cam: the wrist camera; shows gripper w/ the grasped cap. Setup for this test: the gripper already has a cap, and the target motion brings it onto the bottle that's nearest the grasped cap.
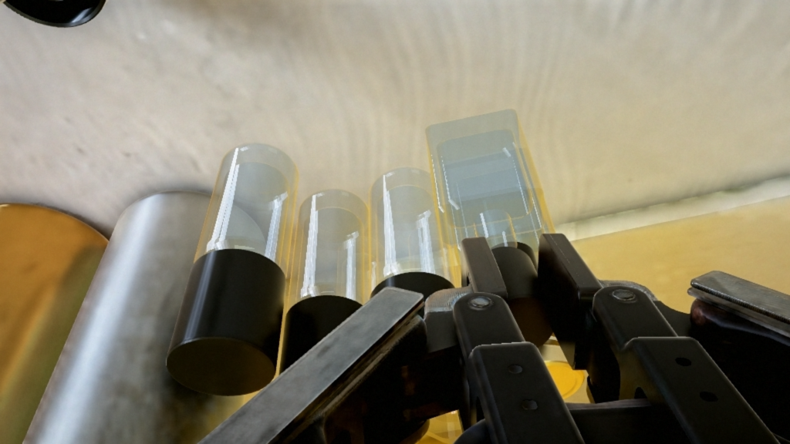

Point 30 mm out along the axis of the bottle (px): (515, 323)
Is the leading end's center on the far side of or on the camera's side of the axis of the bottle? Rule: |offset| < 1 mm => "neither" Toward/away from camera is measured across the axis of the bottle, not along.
Far side
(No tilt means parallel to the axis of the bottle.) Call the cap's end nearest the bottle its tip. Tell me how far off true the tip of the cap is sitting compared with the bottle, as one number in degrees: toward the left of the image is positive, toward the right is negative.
3.5°
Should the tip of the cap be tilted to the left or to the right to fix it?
The tip should be tilted to the right.
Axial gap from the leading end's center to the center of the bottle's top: 9 mm
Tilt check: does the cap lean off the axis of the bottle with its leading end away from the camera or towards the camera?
Away
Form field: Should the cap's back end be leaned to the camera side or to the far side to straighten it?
The back end should be leaned 17.2° to the far side.
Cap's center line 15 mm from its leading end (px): (512, 300)
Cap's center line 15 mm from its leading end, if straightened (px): (511, 311)
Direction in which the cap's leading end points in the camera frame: [-0.02, -0.45, 0.89]
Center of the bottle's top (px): (497, 247)
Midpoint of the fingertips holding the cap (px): (511, 265)
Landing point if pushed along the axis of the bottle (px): (498, 252)
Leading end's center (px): (503, 273)
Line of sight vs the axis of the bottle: 48.1 degrees
